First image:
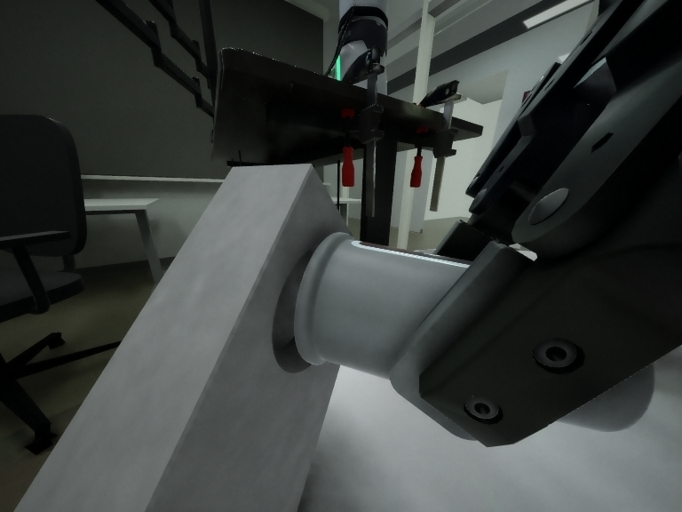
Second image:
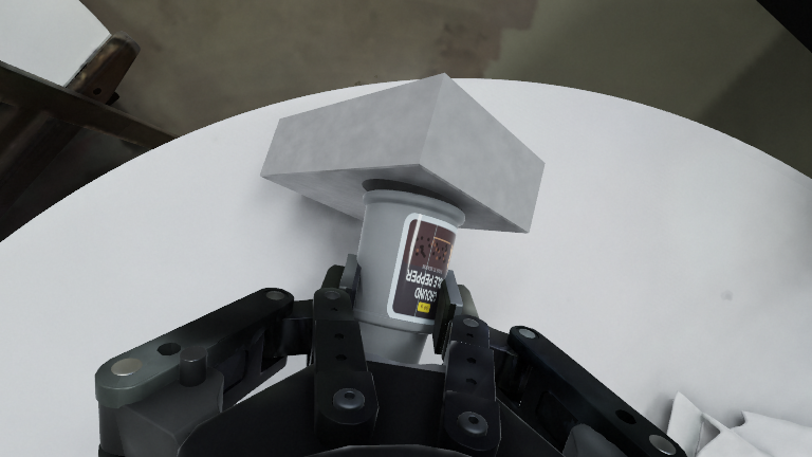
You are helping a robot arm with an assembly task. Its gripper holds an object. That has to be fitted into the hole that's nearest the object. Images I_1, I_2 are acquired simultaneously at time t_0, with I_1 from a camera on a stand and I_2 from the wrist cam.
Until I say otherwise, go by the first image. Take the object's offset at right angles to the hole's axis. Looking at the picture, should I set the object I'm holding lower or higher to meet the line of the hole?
lower
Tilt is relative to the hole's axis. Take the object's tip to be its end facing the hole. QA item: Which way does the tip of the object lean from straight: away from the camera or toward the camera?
The tip leans 3° toward the camera.
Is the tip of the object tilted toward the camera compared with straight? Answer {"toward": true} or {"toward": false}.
{"toward": true}
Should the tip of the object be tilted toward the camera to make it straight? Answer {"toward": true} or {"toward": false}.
{"toward": false}
